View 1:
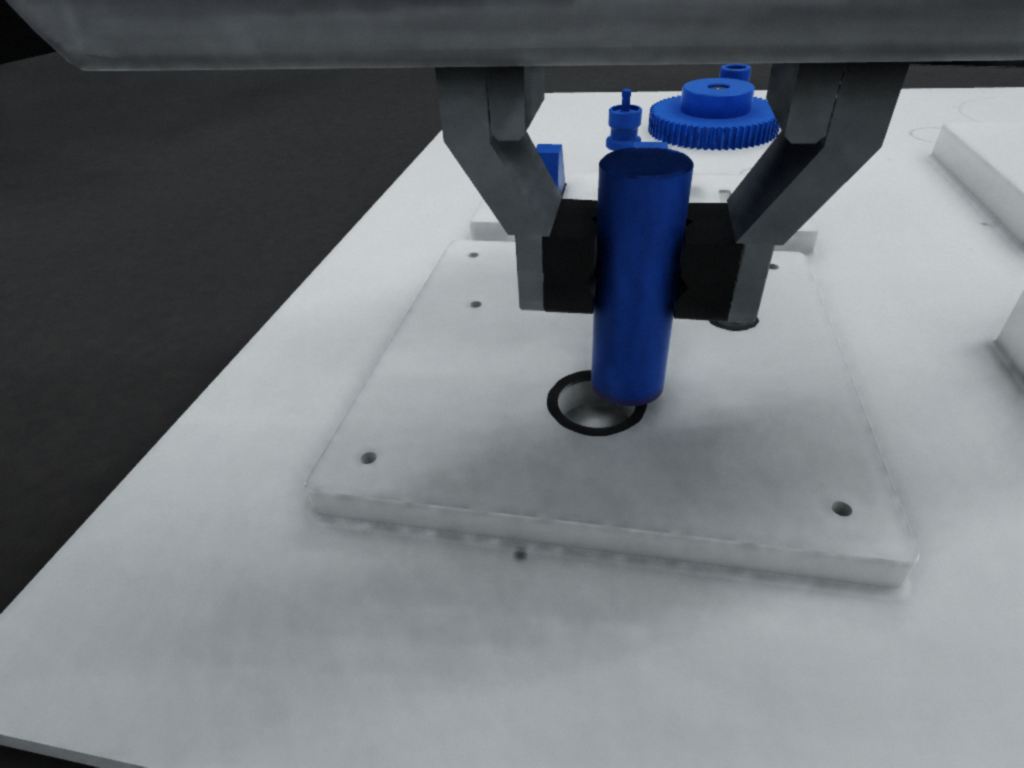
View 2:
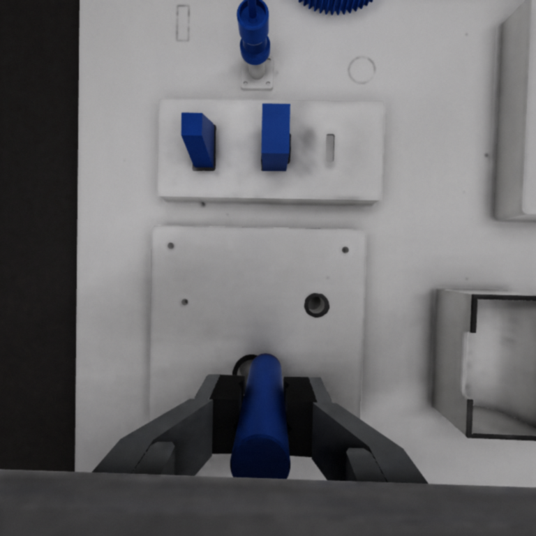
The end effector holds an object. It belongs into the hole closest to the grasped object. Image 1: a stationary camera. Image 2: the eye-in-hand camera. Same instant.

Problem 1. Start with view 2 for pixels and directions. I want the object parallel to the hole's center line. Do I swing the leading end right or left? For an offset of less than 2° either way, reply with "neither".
neither

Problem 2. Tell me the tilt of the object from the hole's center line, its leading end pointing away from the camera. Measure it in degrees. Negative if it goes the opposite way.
1

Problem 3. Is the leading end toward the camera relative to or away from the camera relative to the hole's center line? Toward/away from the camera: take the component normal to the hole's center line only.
Toward

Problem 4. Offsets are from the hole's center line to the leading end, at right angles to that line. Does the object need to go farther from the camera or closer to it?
Farther from the camera, by 5.3 mm.

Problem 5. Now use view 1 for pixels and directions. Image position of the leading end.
(626, 384)

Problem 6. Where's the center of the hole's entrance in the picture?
(596, 401)

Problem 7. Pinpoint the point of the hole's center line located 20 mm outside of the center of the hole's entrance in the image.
(599, 326)

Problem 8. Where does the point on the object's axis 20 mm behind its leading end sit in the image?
(633, 308)

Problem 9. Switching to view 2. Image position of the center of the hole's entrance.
(253, 375)

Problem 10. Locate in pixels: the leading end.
(265, 368)

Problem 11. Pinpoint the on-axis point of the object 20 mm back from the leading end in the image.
(264, 393)

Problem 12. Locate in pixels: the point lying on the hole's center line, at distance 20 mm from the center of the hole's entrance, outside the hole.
(249, 402)

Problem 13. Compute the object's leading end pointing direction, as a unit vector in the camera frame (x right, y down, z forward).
[0.01, 0.00, 1.00]

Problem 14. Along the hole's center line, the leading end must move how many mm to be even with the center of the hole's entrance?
1.5 mm

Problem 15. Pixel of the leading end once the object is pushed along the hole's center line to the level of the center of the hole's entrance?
(265, 367)

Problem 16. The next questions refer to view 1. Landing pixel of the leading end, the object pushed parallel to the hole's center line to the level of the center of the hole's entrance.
(626, 389)

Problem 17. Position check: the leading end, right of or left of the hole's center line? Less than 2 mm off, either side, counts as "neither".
Right

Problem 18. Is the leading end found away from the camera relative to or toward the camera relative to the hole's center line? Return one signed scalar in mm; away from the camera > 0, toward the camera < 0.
4.6

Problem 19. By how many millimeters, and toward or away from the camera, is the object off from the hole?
4.6 mm away from the camera.
